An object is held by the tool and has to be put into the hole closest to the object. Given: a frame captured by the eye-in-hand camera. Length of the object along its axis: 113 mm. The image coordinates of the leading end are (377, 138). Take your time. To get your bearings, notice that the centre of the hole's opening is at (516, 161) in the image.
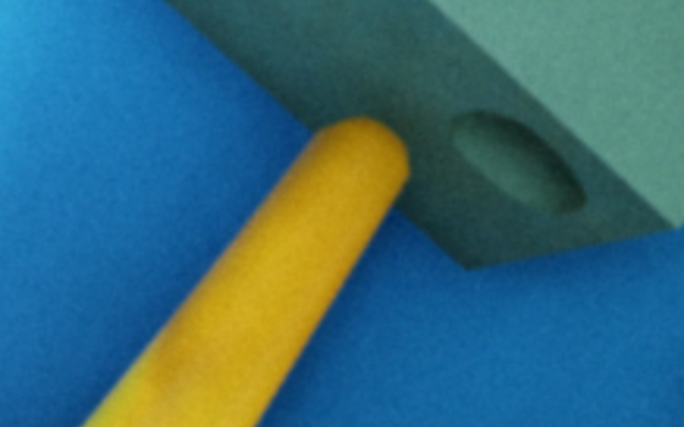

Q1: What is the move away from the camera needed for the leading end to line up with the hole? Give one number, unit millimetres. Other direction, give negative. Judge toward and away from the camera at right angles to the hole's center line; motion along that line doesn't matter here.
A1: -8.7
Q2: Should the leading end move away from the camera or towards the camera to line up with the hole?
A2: towards
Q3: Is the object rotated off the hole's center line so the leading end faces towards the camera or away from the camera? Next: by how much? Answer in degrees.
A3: 1° away
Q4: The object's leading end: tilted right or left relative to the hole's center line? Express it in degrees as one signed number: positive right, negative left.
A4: 0
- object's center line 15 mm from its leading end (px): (261, 293)
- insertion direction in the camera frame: [0.57, -0.74, 0.35]
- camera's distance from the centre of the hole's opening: 12.9 cm
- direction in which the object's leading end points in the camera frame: [0.57, -0.73, 0.37]
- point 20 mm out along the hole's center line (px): (356, 388)
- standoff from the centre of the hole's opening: 1.1 mm
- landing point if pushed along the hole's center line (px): (385, 127)
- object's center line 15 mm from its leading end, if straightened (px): (261, 294)
